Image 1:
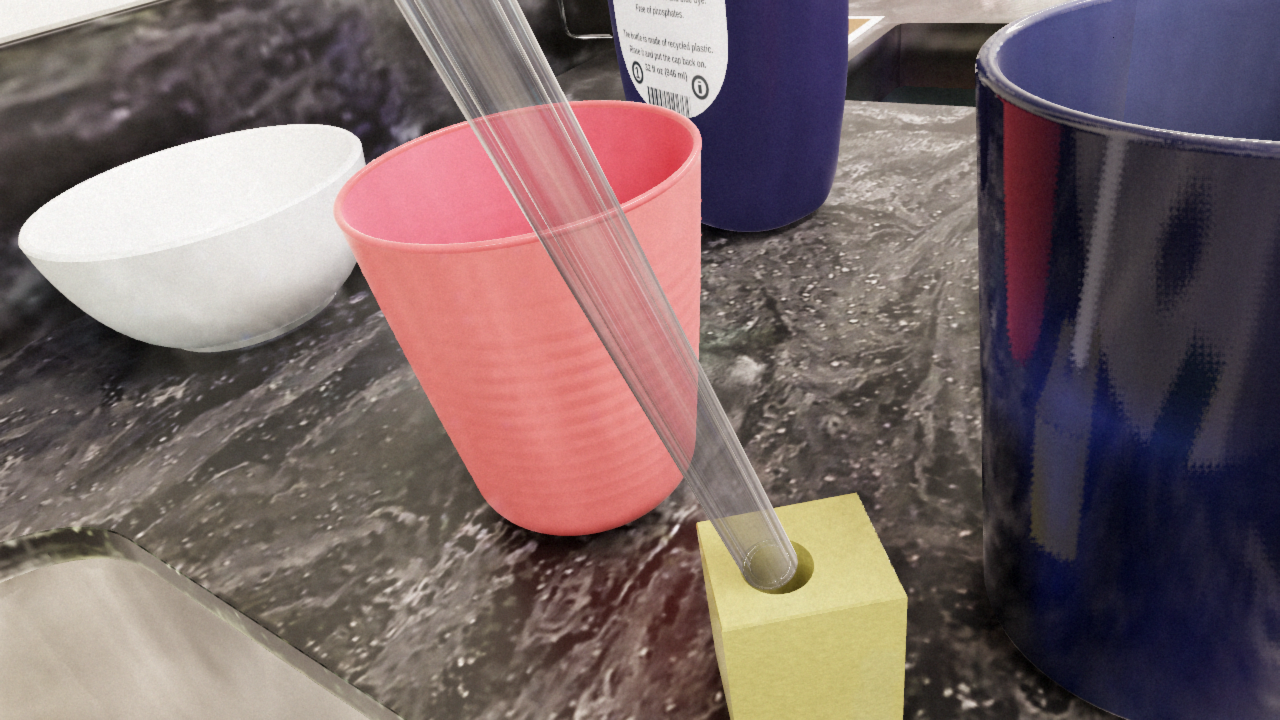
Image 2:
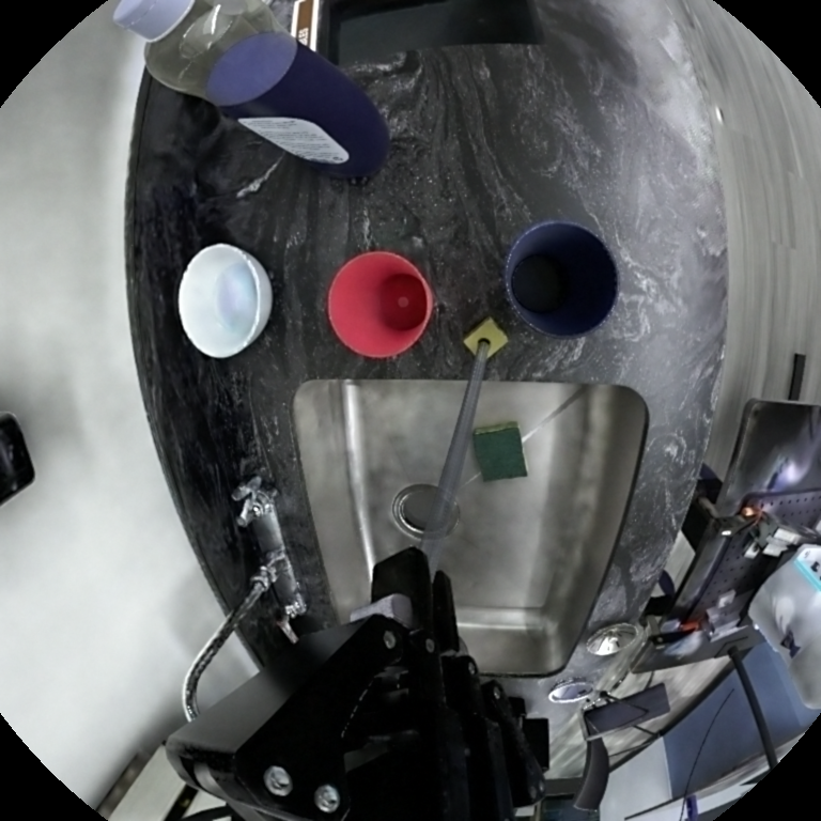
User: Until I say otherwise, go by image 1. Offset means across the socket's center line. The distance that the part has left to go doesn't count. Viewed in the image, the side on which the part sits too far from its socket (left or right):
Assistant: Left
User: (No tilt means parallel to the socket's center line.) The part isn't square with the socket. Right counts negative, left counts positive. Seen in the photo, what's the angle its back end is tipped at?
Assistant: 13.0°
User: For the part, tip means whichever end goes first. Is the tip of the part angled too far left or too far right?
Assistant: Too far right
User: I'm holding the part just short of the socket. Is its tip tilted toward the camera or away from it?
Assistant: Away from the camera.
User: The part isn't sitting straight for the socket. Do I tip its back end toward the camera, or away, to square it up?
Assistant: Away
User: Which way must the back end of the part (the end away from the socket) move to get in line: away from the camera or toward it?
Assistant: Away from the camera
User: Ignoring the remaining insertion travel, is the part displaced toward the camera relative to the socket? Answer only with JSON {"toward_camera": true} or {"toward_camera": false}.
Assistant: {"toward_camera": true}
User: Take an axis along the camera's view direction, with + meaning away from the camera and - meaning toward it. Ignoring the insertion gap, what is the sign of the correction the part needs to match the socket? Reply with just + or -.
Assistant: +
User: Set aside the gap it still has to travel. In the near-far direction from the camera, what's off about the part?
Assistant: It's too near the camera.
